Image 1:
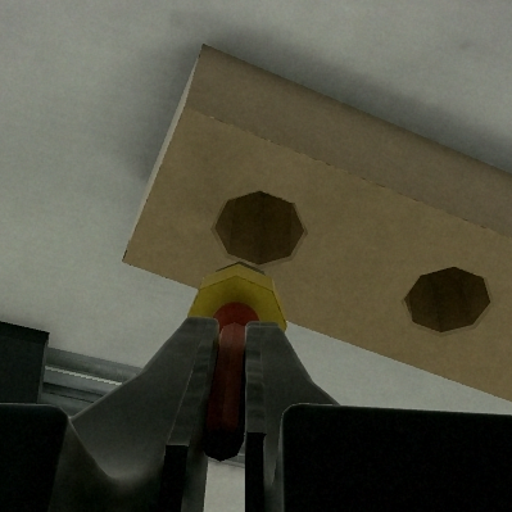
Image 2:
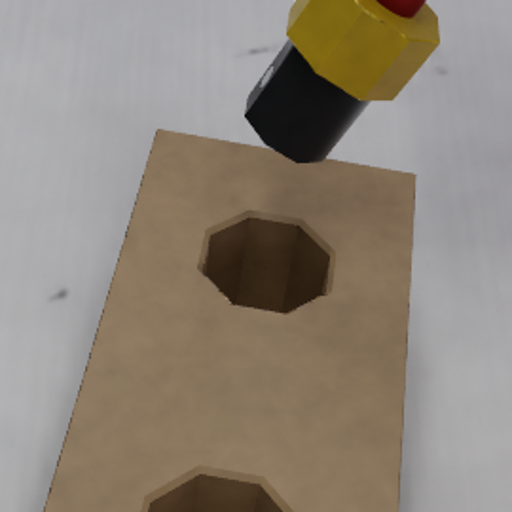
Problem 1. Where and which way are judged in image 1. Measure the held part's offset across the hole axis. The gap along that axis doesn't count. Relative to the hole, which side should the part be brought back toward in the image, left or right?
Right
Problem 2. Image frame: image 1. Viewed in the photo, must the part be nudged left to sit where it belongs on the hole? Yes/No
No
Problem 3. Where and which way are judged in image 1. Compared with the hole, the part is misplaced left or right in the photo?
Left
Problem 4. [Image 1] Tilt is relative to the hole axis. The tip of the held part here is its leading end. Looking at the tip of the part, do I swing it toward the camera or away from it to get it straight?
Toward
